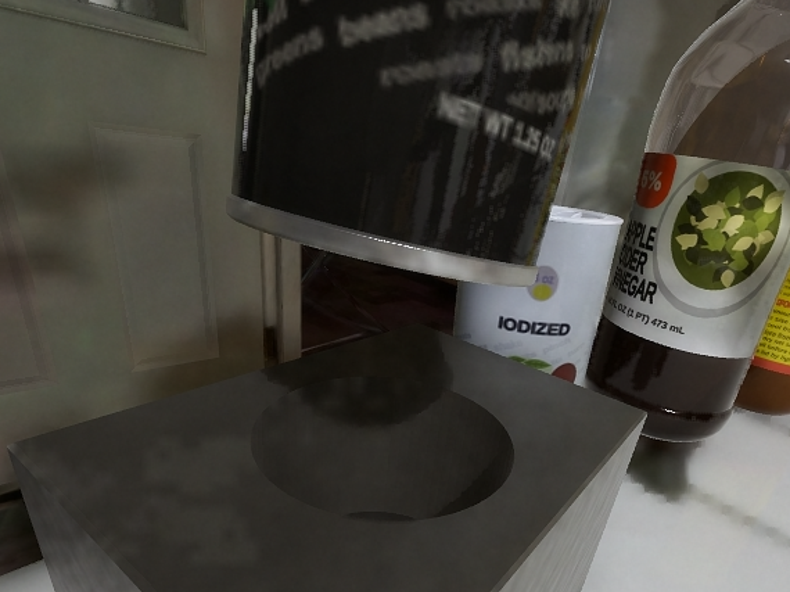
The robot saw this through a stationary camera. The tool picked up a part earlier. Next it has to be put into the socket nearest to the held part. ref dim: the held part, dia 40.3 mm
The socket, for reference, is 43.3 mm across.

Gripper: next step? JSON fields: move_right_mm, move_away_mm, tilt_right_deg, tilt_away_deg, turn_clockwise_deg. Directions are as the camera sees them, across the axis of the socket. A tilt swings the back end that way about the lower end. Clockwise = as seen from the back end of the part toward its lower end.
{"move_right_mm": 2.3, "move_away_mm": 2.5, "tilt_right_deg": -6, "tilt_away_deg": -7, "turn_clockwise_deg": 0}
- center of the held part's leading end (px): [389, 248]
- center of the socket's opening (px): [388, 432]
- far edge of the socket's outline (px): [392, 377]
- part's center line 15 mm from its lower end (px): [410, 127]
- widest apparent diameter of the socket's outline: 264 px
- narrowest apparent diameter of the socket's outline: 143 px
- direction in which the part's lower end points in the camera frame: [-0.23, 0.91, 0.34]
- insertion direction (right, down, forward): [-0.14, 0.88, 0.46]
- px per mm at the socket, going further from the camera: 3.1
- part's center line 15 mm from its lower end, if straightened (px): [399, 123]
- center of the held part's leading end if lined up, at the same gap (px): [406, 247]
